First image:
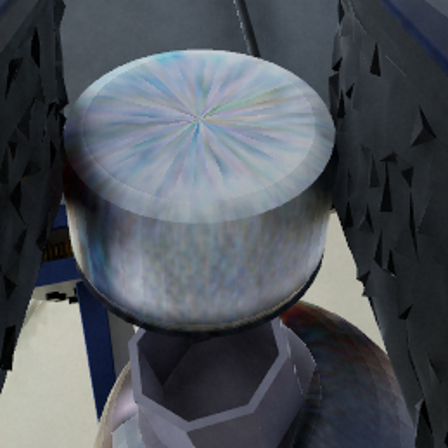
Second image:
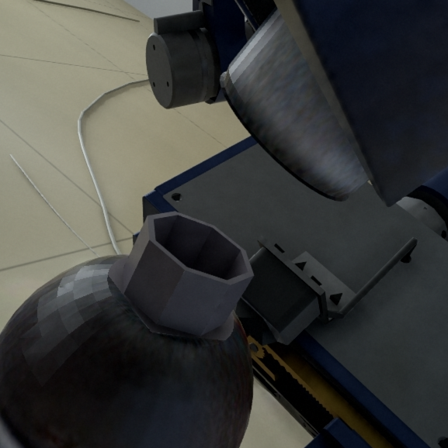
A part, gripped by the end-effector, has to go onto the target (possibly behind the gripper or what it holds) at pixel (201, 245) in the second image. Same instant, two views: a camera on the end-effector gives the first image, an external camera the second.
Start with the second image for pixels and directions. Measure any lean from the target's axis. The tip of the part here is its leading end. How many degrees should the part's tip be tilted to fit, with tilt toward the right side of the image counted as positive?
14°
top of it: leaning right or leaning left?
right
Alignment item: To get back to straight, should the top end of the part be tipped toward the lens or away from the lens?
The top end should be tipped 4° away from the lens.
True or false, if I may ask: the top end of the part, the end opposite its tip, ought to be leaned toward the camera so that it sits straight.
False
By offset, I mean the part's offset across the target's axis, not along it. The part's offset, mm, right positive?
4.4 mm
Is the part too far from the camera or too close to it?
Too close to the camera, by 5.2 mm.
